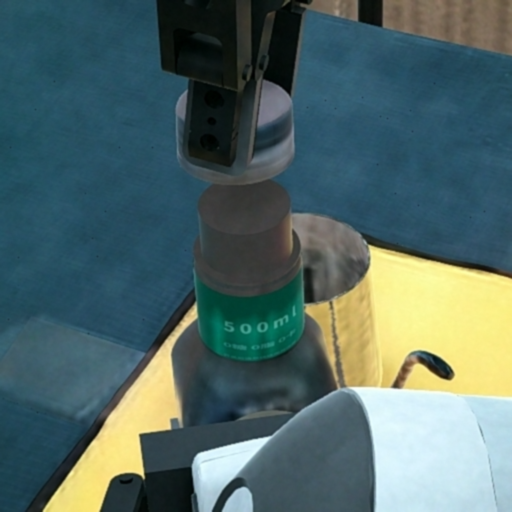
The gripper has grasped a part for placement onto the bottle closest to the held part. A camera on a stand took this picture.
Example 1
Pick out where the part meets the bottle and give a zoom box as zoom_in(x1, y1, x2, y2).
zoom_in(120, 70, 310, 260)
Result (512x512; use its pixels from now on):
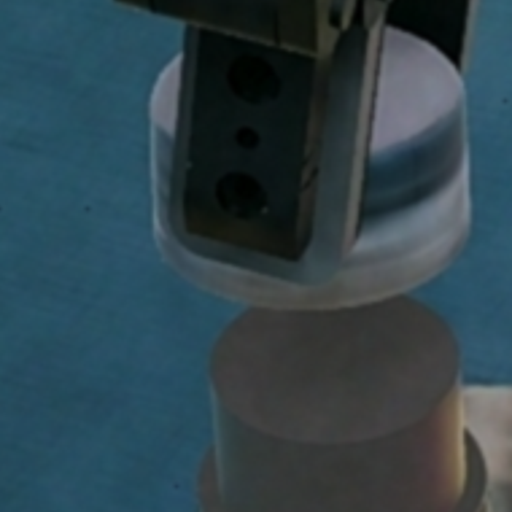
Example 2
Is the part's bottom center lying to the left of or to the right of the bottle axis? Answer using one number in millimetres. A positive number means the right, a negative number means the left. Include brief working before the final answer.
Bottom at (312, 229), bottle at (334, 361)
Gap along the axis ≈ 14.3 mm
Pushed straight on, it lands at (318, 319)
Its miss has a component of 13.5 px to the left
Scale that way ≈ 7.94 px/mm
Offset = 13.5 / 7.94 = 1.7 mm
=> -1.7
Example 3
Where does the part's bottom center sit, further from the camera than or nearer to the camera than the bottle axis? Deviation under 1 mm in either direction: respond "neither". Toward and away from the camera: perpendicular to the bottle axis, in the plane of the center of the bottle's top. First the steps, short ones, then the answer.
Bottom at (312, 229), bottle at (334, 361)
Gap along the axis ≈ 14.3 mm
Pushed straight on, it lands at (318, 319)
Its miss has a component of 43.0 px further from the camera
Scale that way ≈ 4.93 px/mm
Offset = 43.0 / 4.93 = 8.7 mm
=> Further
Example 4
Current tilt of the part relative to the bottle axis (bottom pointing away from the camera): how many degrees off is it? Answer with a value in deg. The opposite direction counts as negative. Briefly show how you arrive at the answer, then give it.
If it were straight, the part would be seen about 53° from end-on
It's seen about 59° from end-on
Its rear end leans 59 - 53 = 6° further from the camera, so its bottom points nearer to the camera
=> -6
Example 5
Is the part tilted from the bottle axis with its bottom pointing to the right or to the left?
Left
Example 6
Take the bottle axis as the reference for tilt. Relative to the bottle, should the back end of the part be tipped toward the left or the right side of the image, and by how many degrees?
Toward the left side, 2 degrees
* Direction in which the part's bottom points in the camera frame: [0.02, 0.83, 0.56]
